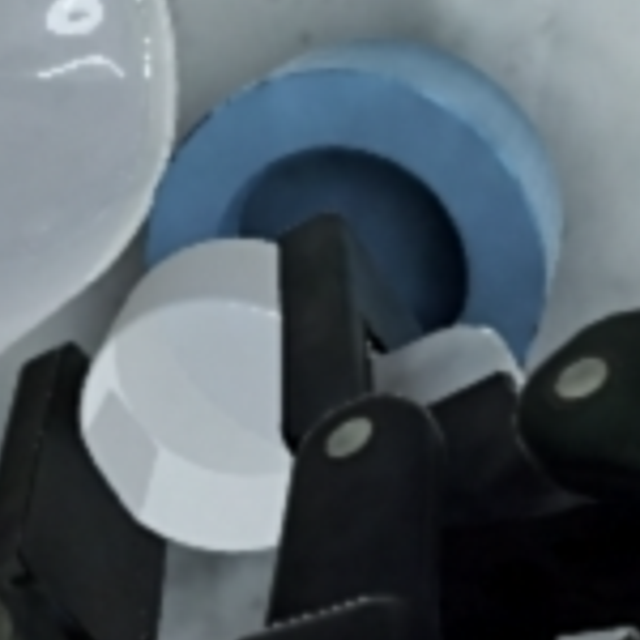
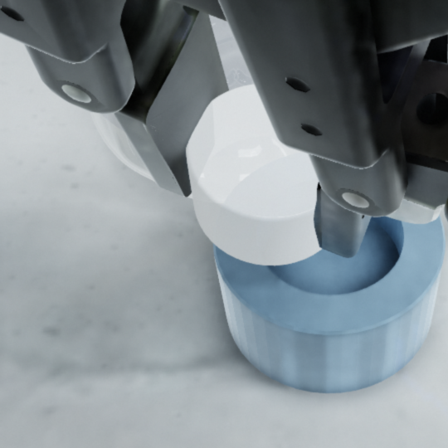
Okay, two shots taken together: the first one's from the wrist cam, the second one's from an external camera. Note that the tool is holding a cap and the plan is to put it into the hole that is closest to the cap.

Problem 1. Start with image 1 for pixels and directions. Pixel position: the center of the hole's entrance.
(337,274)
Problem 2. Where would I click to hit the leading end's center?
(242,361)
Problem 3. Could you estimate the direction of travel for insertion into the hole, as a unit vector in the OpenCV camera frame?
[0.33, -0.15, 0.93]
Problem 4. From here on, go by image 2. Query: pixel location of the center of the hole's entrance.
(331,233)
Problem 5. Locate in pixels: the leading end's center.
(270,198)
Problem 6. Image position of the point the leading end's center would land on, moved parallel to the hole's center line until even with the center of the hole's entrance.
(273,227)
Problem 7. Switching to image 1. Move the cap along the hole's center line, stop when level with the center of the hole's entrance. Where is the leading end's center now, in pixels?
(265,334)
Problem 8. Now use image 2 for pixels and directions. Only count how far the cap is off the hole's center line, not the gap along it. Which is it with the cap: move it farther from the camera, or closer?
Move it closer to the camera, 2.1 mm.
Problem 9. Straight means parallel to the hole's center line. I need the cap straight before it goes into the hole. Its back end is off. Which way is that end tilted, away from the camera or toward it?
Toward the camera.
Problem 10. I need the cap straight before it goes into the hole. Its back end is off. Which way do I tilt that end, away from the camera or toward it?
Away from the camera.
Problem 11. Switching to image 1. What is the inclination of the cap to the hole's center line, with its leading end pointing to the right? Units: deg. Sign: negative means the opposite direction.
-10
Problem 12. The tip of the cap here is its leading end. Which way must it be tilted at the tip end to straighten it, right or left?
right
